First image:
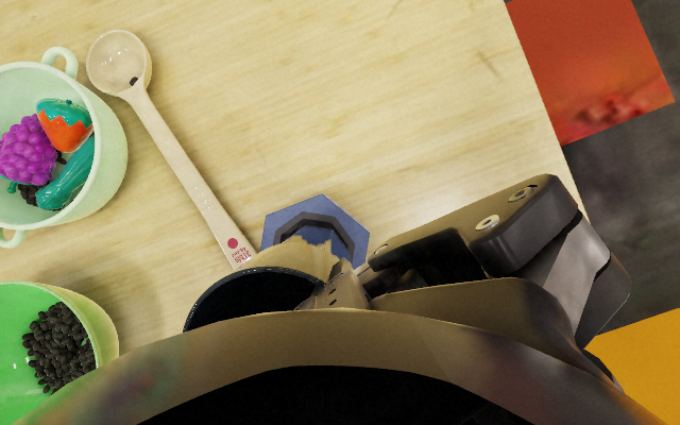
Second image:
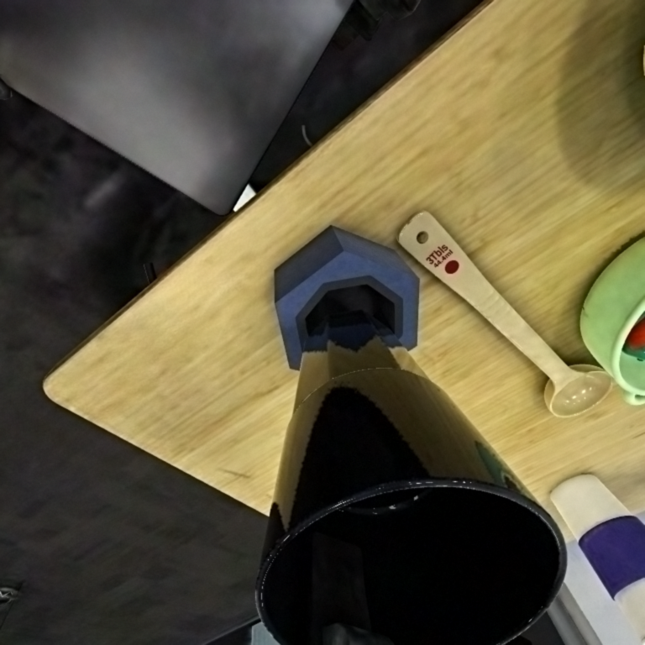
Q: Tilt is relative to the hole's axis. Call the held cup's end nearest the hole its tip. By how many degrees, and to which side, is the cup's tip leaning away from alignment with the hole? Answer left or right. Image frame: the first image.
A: 2 degrees, left
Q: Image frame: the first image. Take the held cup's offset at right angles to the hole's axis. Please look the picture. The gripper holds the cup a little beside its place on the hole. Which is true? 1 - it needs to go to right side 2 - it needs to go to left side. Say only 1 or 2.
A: 2
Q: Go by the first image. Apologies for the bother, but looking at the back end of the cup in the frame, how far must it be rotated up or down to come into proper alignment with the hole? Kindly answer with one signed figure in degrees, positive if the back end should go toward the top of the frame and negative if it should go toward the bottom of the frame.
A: +10°
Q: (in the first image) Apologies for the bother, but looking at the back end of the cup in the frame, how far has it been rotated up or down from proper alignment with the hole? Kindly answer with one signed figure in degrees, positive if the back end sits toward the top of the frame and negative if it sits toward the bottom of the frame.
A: -10°
